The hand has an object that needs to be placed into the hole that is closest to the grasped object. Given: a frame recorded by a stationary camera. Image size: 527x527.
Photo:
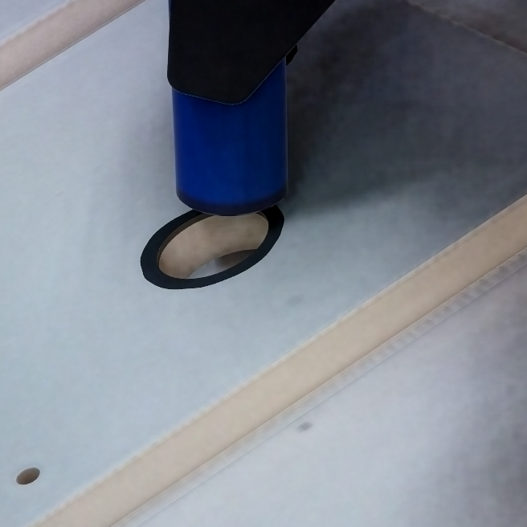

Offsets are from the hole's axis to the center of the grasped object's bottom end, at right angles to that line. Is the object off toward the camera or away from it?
away
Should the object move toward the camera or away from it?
toward
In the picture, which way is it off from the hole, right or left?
right
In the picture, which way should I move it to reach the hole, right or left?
left
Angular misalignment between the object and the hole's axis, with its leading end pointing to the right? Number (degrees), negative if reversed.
-18
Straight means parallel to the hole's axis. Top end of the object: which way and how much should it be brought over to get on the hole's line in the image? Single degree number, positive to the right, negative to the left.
-18°
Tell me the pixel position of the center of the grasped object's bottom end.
(231, 191)
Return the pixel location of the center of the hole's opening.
(212, 241)
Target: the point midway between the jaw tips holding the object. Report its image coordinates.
(214, 70)
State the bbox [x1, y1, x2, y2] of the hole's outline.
[156, 205, 268, 278]
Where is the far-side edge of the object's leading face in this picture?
(220, 165)
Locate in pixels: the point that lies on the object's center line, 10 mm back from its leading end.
(229, 129)
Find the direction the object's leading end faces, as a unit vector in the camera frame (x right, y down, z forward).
[0.06, 0.85, 0.53]
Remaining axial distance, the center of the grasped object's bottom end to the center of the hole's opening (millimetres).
4 mm
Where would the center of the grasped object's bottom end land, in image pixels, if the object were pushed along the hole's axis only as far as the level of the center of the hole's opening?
(242, 215)
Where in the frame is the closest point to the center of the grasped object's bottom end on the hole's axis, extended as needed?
(201, 217)
